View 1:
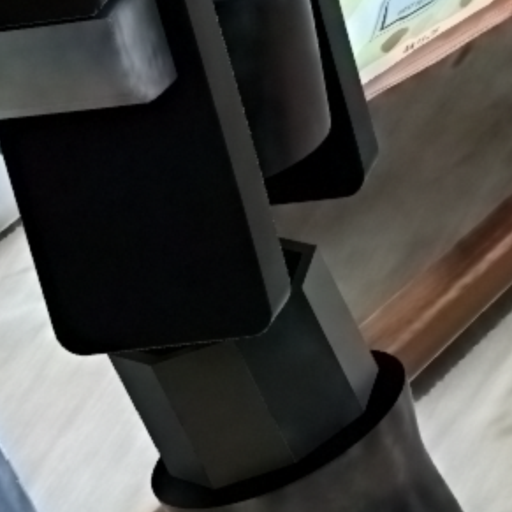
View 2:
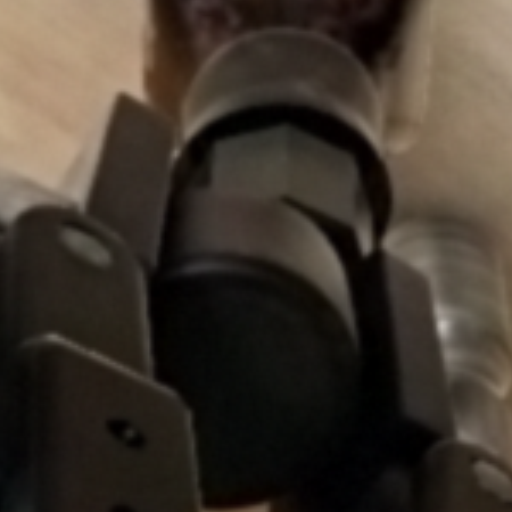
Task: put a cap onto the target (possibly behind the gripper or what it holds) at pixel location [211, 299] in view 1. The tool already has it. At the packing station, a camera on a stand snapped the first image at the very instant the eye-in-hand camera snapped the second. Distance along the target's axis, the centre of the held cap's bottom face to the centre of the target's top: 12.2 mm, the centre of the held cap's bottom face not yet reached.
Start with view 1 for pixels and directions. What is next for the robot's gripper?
Tilt the cap's rear end 13° left, pivoting on its leading end. Shift the cap 0.0048 m left and 0.0060 m closer to the camera. Then push it straight on.
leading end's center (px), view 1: [192, 149]
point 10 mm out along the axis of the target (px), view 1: [166, 211]
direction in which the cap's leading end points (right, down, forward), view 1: [0.21, 0.91, 0.36]
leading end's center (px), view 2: [219, 308]
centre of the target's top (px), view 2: [274, 278]
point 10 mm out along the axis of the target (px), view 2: [271, 336]
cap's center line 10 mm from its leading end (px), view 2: [218, 352]
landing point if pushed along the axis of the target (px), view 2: [224, 237]
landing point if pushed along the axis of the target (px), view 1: [246, 255]
